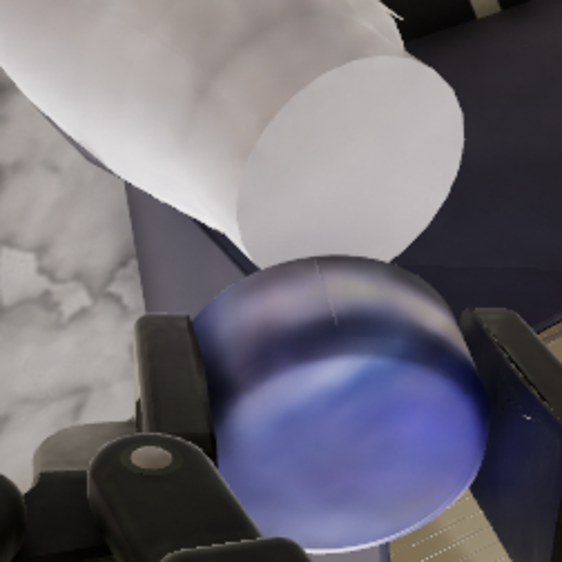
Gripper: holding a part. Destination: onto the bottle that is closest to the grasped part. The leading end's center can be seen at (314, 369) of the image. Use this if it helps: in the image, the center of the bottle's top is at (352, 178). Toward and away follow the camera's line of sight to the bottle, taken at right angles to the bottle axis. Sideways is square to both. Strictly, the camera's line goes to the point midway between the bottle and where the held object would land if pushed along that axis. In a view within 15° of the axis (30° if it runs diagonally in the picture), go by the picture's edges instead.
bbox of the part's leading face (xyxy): [171, 254, 459, 469]
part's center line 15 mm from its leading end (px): (333, 450)
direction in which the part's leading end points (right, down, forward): [-0.01, -0.62, 0.79]
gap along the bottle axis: 16.5 mm
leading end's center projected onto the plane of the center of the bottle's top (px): (256, 304)
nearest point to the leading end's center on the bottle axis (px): (419, 235)
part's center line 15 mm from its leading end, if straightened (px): (374, 437)
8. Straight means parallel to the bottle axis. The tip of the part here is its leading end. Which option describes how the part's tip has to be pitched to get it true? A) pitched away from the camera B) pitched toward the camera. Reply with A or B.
B
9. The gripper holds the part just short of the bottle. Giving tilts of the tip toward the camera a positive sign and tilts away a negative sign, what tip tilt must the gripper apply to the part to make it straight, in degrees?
+10°
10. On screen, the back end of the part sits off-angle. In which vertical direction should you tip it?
Up
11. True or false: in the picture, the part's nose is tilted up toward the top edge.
True
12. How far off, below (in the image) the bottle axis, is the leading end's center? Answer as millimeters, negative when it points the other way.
21.9
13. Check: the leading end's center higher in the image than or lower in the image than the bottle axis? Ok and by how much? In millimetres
lower, 21.9 mm
